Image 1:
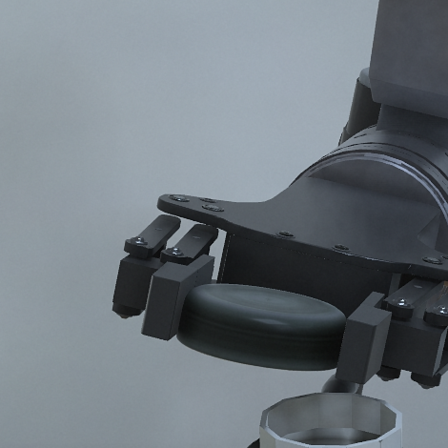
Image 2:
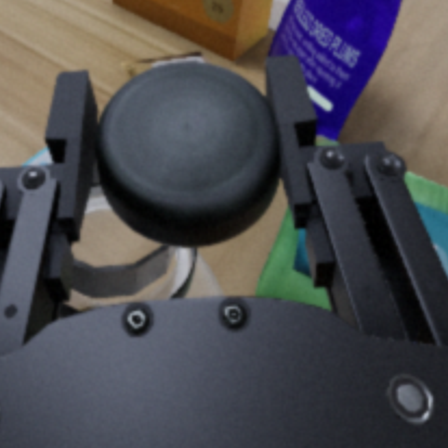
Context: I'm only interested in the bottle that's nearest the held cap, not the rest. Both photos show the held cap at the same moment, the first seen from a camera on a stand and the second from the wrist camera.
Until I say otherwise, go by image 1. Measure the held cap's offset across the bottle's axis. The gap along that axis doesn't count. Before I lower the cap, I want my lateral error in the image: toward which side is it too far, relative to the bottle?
The left.
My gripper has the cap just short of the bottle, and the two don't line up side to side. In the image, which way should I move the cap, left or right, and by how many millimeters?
Right, 17 mm
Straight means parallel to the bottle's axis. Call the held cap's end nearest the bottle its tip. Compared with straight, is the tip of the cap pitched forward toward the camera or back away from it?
The tip is pitched forward toward the camera.
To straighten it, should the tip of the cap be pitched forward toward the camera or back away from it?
The tip should be pitched back away from the camera.
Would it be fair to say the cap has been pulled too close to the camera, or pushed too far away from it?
pushed
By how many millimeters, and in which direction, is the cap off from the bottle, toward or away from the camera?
4 mm away from the camera
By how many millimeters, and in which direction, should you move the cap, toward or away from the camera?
4 mm toward the camera
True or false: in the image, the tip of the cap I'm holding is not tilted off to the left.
False
